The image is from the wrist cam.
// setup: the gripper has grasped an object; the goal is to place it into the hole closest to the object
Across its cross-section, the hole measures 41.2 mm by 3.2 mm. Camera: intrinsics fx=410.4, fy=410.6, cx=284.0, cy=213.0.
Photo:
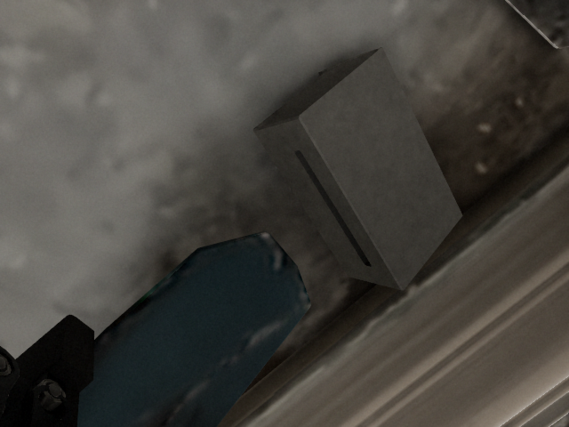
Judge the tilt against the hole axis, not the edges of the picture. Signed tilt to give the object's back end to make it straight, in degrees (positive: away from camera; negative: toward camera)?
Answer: -5°
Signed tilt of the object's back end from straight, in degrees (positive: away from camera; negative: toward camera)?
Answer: +5°
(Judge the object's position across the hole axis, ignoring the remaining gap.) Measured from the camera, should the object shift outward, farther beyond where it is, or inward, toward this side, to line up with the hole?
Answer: Inward
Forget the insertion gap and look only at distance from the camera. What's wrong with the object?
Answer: Too far from the camera.
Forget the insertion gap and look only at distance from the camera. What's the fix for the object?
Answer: Move it toward the camera.
